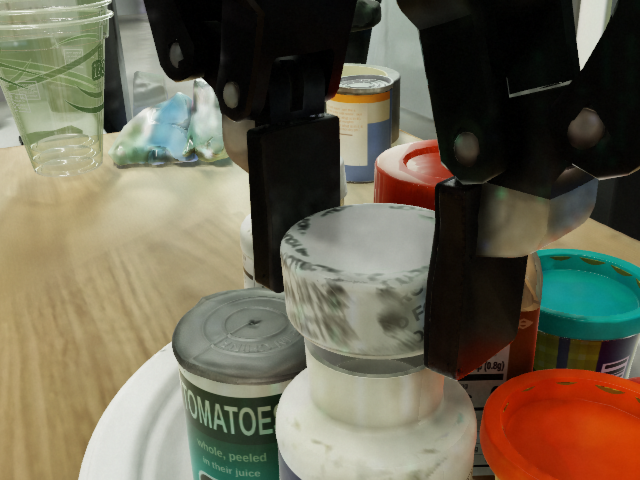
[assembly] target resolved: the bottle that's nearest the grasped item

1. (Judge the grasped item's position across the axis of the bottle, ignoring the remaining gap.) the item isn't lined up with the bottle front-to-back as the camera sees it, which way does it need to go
back, away from the camera
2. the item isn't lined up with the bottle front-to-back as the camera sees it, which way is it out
forward, toward the camera
